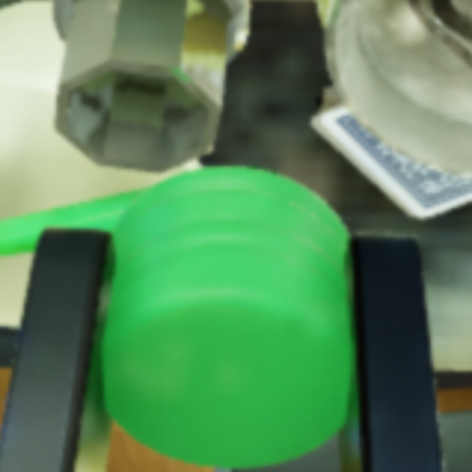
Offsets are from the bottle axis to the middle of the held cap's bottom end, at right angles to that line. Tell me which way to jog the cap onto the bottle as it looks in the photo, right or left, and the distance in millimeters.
Left, 12.0 millimeters
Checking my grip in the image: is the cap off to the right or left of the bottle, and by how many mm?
Right, 12.0 mm
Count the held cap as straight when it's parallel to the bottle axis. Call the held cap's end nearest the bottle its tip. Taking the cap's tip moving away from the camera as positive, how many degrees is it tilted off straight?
9°
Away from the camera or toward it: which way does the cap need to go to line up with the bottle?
toward
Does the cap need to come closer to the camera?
Yes.
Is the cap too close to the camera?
No.
